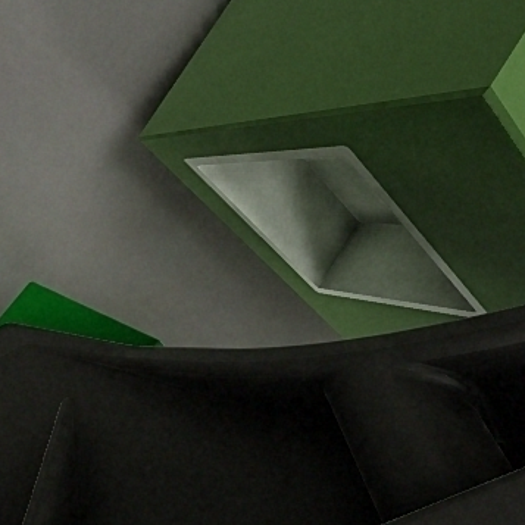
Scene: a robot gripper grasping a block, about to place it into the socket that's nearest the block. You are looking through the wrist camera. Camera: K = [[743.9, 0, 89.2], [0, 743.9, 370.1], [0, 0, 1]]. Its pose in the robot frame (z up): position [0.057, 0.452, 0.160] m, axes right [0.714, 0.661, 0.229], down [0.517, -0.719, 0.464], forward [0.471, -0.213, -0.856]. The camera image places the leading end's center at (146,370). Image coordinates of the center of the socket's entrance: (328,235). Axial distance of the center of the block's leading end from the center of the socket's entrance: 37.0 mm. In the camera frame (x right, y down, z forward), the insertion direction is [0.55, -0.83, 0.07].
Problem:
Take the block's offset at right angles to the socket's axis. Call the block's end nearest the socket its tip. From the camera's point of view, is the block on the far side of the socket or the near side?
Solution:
The far side
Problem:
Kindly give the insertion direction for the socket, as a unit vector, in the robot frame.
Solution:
[0.00, 0.95, -0.32]
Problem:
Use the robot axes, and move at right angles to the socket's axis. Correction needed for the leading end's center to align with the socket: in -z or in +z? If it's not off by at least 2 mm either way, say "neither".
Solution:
+z
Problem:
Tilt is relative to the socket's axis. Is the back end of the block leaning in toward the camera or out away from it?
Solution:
toward
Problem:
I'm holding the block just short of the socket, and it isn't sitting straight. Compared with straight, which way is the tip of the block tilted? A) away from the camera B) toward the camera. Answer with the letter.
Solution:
A
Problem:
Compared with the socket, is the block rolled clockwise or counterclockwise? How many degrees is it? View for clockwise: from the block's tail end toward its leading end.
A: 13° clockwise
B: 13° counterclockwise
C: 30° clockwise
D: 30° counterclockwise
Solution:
A
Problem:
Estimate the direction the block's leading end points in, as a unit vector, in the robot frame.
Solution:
[0.11, 0.94, -0.33]
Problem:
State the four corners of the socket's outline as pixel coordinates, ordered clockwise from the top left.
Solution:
(195,165), (344,155), (477,312), (317,288)
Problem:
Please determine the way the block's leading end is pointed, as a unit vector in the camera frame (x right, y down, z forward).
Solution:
[0.62, -0.77, 0.13]
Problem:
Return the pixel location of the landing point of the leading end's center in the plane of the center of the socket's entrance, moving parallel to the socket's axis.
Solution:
(255,204)
